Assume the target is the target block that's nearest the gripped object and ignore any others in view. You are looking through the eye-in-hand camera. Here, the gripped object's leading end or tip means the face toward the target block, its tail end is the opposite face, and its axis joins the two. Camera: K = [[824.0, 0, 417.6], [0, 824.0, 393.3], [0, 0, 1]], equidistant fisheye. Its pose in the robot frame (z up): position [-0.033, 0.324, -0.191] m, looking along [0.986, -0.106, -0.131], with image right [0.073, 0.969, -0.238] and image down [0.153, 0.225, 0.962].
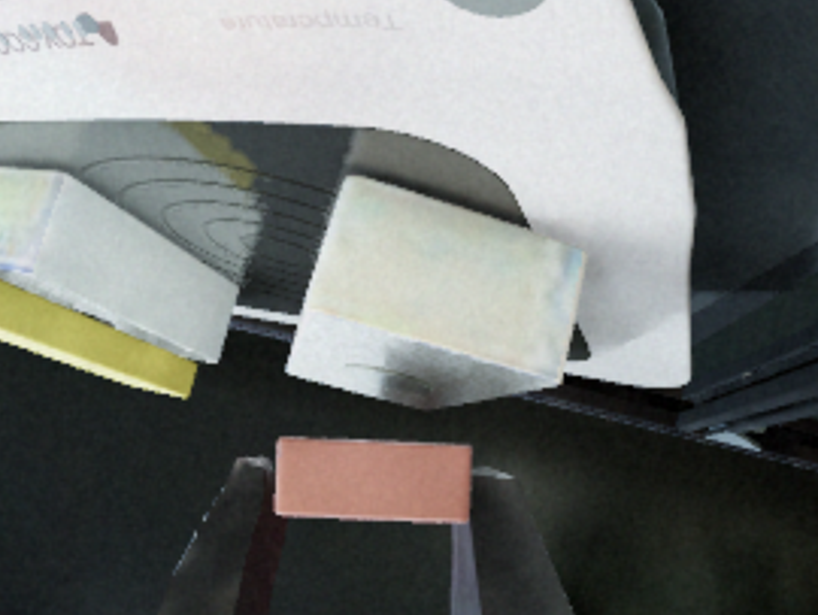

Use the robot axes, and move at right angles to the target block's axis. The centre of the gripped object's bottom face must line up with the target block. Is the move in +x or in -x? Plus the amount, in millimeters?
Can't tell exactly from this view: probably between 5.0 mm -x and 7.0 mm +x. I'd look again from closer, or from another side.
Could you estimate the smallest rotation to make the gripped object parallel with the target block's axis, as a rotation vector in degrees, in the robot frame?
[11, -5, 0]
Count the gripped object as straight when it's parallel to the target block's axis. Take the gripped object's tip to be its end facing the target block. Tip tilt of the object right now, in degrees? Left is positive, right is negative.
+12°
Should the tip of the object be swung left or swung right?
It should be swung right.
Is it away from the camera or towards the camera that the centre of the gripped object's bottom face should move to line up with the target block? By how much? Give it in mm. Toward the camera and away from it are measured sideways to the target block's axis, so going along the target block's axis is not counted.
Hard to tell from this view: somewhere between 8.0 mm towards and 9.0 mm away. I'd look again from closer, or from another side.
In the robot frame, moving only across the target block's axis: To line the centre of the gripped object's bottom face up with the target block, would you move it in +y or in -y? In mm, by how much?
-y, 0.3 mm
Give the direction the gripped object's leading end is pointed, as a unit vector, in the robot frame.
[-0.09, -0.19, -0.98]
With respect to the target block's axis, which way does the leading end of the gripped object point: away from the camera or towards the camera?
towards
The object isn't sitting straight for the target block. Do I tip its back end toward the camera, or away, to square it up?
Toward
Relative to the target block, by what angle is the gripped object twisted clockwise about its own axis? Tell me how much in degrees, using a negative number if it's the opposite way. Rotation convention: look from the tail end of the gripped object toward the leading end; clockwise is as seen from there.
-9
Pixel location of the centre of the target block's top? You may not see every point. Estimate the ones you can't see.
(389, 381)
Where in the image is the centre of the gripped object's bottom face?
(375, 439)
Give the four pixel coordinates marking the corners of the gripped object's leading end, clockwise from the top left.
(276, 432), (473, 440), (433, 442), (318, 437)
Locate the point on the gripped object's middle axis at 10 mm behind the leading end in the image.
(373, 497)
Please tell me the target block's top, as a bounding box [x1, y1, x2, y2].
[284, 324, 549, 413]
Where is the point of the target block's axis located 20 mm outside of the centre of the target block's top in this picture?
(362, 492)
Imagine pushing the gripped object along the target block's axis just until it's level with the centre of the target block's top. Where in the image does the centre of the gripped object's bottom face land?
(390, 380)
